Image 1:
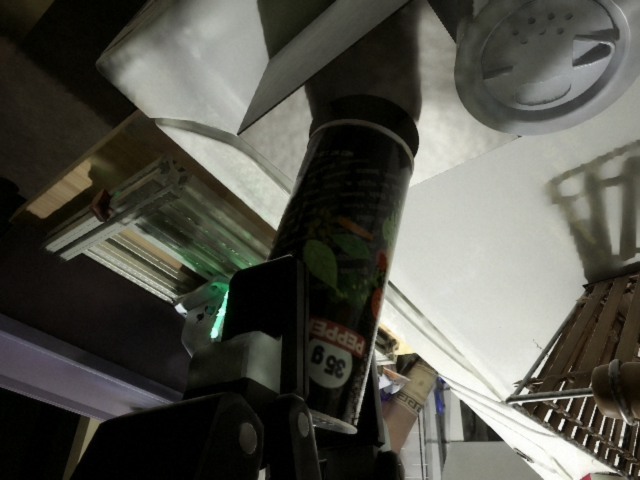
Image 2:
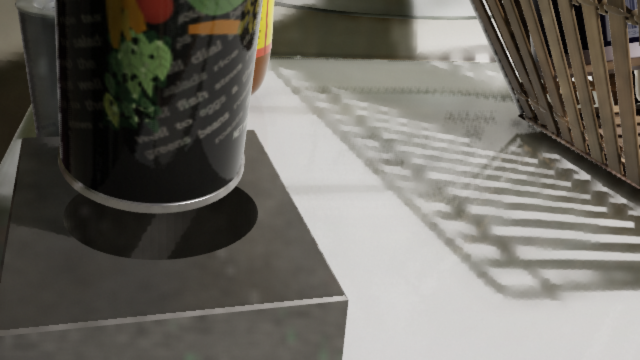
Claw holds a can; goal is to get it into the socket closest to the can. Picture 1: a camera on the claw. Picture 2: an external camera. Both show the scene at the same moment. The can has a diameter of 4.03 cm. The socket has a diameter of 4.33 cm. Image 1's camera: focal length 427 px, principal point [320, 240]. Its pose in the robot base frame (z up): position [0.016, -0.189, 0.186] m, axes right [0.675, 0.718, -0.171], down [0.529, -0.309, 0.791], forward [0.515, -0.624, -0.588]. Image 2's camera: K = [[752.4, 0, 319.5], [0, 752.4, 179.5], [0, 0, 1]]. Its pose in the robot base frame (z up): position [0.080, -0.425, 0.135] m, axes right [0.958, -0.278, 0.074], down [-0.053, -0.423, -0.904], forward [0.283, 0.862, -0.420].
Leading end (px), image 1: [360, 158]
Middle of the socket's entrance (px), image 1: [362, 142]
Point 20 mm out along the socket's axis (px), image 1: [356, 178]
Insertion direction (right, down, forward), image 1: [0.17, -0.79, 0.59]
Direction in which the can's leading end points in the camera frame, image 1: [0.27, -0.85, 0.45]
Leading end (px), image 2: [153, 159]
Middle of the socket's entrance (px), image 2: [163, 210]
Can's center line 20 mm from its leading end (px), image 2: [157, 79]
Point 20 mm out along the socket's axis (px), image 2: [161, 128]
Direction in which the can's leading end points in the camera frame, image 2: [-0.16, 0.82, 0.55]
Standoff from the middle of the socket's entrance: 12.0 mm
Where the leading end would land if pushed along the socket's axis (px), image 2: [154, 207]
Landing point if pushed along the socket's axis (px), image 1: [363, 137]
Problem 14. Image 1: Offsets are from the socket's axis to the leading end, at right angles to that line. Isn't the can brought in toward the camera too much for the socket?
Yes
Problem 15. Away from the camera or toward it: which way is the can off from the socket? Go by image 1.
toward
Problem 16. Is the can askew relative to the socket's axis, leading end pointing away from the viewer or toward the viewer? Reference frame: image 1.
Toward
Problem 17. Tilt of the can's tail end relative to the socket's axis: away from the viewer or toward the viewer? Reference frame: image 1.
Away
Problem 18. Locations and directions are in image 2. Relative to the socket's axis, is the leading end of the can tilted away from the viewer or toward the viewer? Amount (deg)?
10° away
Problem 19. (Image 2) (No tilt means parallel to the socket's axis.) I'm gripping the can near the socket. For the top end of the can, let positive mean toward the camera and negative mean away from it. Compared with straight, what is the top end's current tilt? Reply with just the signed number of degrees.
10
